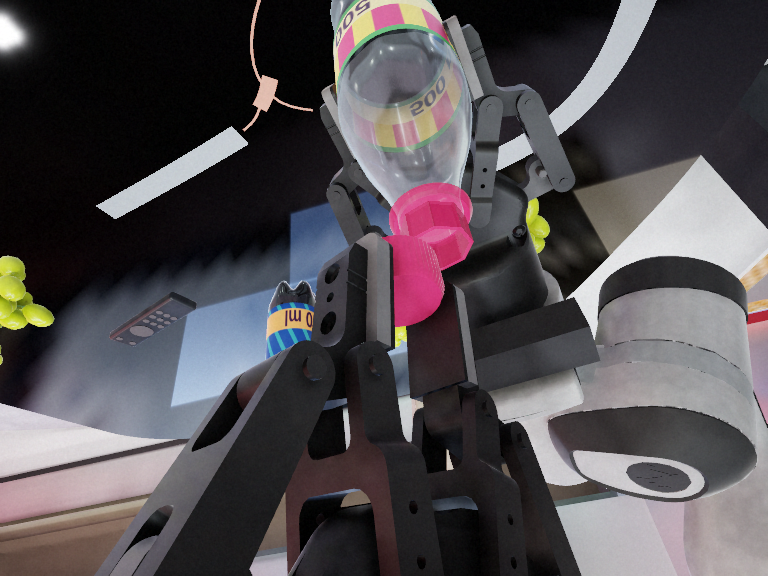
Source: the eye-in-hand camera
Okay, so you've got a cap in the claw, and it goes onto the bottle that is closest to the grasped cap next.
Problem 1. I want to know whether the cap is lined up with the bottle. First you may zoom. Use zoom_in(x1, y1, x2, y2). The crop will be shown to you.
zoom_in(280, 110, 550, 380)
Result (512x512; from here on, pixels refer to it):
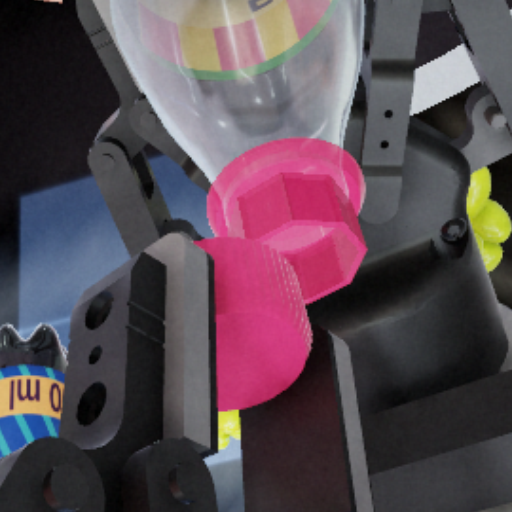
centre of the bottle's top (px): (301, 265)
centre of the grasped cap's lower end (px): (216, 298)
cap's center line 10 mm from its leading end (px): (223, 339)
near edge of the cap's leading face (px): (199, 239)
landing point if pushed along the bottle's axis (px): (212, 275)

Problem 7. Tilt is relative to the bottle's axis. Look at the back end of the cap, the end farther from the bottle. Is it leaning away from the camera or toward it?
Toward it

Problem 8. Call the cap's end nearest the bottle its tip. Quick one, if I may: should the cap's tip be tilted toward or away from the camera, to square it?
Toward
